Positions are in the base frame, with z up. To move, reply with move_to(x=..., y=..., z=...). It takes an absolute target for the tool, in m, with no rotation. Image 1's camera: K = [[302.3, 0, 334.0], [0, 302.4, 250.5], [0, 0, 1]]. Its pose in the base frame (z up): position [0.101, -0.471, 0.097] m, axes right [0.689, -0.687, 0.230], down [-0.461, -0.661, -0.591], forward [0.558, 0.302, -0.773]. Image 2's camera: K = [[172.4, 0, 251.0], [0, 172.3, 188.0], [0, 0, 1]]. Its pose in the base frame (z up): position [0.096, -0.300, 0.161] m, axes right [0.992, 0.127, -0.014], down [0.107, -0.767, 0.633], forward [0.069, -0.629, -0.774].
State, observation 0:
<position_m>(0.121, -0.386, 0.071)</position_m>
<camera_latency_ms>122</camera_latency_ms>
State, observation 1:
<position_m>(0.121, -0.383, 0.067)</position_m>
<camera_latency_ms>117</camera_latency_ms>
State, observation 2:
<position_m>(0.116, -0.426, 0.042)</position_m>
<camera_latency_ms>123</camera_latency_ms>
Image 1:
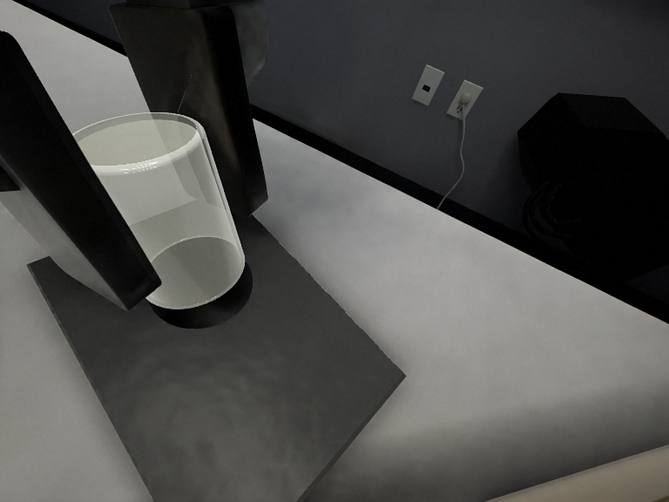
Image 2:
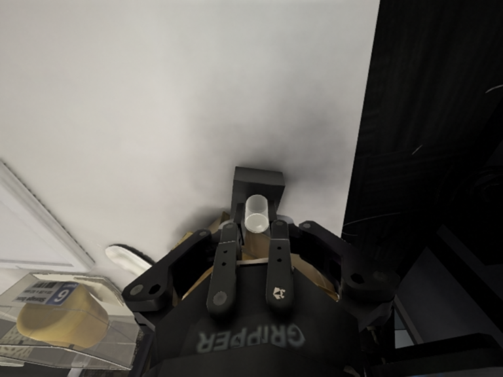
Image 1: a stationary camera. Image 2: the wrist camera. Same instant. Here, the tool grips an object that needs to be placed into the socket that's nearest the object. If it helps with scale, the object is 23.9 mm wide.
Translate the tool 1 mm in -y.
move_to(x=0.116, y=-0.427, z=0.042)

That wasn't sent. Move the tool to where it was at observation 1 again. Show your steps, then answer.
Now at (0.116, -0.426, 0.042)
Move by (0.005, 0.043, 0.025)
x: 0.116 + 0.005 = 0.121
y: -0.426 + 0.043 = -0.383
z: 0.042 + 0.025 = 0.067
Answer: move_to(x=0.121, y=-0.383, z=0.067)

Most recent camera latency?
123 ms
